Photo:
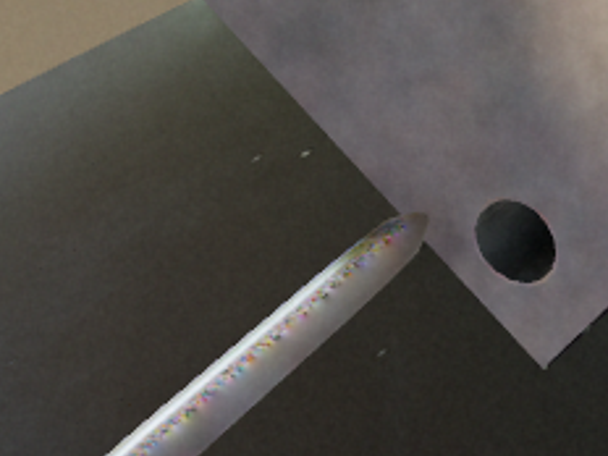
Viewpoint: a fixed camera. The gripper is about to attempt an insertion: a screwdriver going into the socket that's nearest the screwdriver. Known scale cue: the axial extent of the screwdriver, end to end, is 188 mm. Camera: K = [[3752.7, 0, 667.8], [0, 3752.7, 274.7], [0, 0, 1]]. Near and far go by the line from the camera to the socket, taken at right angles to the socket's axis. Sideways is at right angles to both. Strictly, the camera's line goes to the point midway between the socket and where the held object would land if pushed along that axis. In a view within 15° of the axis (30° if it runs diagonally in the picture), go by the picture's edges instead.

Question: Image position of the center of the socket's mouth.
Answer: (515, 241)

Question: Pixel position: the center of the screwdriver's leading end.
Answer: (424, 216)

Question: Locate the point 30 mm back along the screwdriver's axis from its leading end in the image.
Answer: (212, 399)

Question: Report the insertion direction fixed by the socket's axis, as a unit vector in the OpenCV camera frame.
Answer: [0.47, -0.42, 0.77]

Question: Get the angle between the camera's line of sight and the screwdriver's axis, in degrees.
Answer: 44°

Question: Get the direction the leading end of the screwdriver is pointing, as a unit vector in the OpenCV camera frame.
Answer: [0.48, -0.46, 0.75]

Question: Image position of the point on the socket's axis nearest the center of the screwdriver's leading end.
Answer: (484, 266)

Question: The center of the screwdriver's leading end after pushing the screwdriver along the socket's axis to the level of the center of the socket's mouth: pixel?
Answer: (456, 192)

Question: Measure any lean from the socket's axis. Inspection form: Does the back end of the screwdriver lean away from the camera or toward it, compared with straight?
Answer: The back end leans 2° away from the camera.

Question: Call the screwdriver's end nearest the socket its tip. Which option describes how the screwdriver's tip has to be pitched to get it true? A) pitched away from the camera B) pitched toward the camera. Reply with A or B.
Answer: A

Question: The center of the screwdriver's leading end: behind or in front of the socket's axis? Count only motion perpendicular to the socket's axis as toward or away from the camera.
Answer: behind

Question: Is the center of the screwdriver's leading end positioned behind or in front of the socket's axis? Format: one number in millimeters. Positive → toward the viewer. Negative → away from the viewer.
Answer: -1.6

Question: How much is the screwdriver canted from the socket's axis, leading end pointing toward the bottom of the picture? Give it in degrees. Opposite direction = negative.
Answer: -2

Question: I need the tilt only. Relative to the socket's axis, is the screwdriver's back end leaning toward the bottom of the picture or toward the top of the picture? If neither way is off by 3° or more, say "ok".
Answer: ok

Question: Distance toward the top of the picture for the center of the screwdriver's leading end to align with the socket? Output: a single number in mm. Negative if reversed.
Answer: -6.1

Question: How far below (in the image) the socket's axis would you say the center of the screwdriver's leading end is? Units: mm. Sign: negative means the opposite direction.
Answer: -6.1

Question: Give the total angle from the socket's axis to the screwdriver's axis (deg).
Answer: 3°
